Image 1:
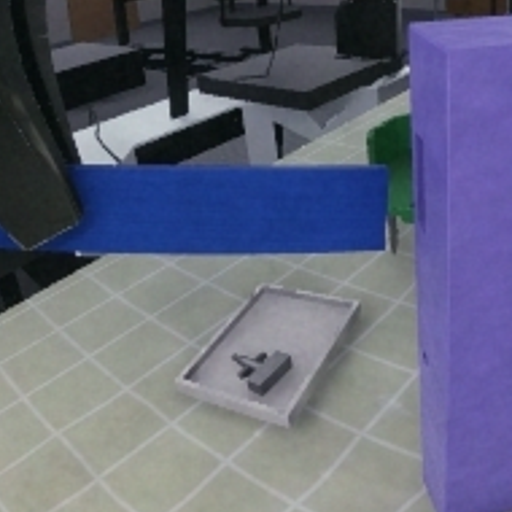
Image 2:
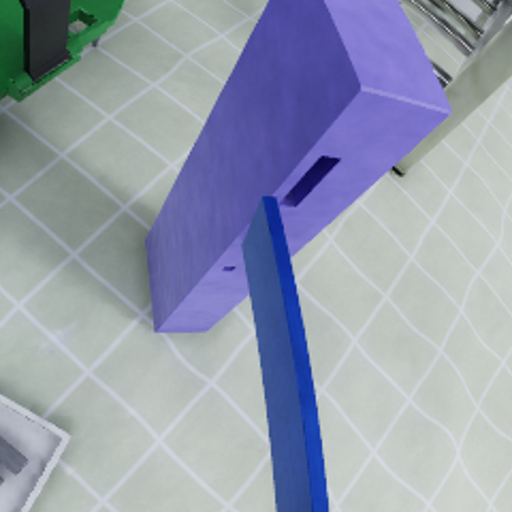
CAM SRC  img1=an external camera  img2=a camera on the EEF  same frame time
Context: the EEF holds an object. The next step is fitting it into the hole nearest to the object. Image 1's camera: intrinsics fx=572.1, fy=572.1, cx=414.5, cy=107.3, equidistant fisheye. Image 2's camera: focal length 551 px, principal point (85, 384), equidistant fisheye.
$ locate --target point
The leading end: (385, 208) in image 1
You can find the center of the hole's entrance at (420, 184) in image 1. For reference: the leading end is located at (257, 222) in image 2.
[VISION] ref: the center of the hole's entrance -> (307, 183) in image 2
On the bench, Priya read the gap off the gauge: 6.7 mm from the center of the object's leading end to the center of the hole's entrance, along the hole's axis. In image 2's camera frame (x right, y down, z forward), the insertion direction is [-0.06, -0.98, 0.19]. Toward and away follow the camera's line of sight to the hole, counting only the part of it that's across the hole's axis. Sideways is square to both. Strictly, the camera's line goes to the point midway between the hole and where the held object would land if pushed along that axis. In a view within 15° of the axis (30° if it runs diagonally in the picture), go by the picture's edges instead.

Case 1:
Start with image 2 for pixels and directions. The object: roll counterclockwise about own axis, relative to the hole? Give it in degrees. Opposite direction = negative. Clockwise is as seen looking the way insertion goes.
8
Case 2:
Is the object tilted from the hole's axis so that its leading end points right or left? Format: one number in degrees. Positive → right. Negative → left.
-1
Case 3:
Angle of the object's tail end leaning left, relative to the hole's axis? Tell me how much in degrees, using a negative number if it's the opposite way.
-1
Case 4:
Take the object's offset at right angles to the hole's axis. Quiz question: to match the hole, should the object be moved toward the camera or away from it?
Toward it
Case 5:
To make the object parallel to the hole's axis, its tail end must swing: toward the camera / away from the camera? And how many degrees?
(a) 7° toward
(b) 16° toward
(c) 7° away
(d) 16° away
c
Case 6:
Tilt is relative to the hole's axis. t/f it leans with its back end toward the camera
true
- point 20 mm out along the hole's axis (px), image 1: (341, 197)
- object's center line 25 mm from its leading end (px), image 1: (293, 210)
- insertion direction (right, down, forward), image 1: [0.96, -0.12, 0.26]
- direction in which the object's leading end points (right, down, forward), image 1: [0.97, 0.01, 0.26]
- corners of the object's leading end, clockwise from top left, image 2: (261, 195), (276, 195), (254, 245), (240, 245)
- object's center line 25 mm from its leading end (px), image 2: (273, 304)
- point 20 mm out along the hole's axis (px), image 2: (324, 251)
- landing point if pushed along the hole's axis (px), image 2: (253, 200)
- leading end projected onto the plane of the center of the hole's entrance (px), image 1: (409, 204)
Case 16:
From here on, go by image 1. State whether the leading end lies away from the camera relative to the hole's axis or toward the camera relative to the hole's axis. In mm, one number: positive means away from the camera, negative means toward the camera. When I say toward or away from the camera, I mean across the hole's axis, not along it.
16
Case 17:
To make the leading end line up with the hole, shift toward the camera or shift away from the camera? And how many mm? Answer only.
16 mm toward
